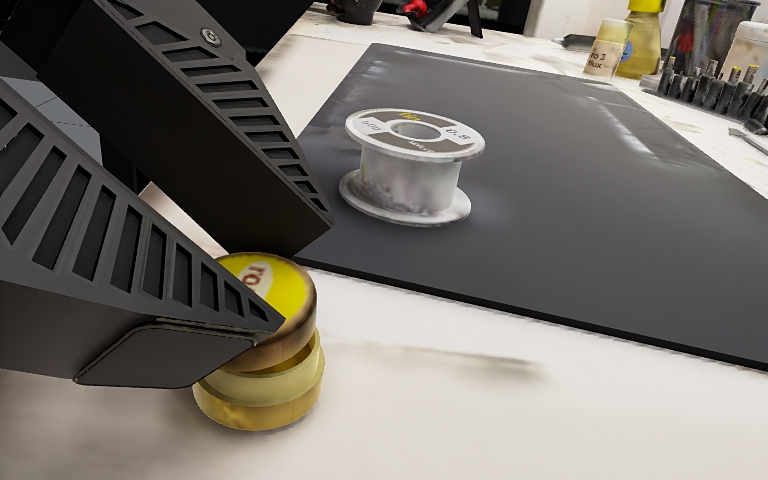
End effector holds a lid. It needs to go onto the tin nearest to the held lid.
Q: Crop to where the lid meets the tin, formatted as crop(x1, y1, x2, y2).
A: crop(60, 180, 360, 480)
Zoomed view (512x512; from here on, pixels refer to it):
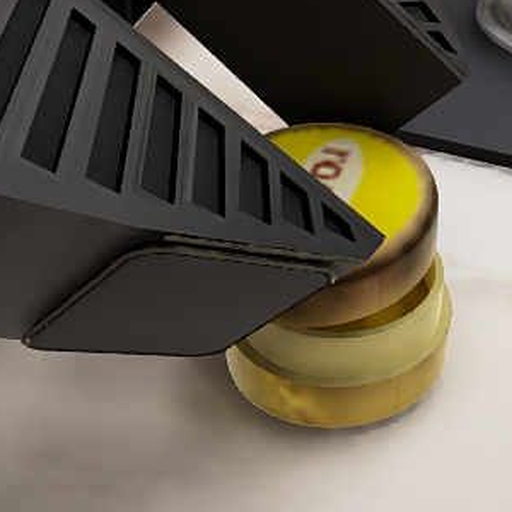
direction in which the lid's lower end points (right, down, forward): [-0.09, 0.81, 0.58]
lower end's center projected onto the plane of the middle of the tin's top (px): (320, 266)
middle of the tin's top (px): (343, 267)
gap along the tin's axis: 5.0 mm
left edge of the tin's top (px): (237, 267)
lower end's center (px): (321, 236)
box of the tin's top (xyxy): [238, 208, 443, 338]
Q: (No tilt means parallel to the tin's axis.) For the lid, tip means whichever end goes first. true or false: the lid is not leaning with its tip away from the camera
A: false
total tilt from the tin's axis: 8.0°
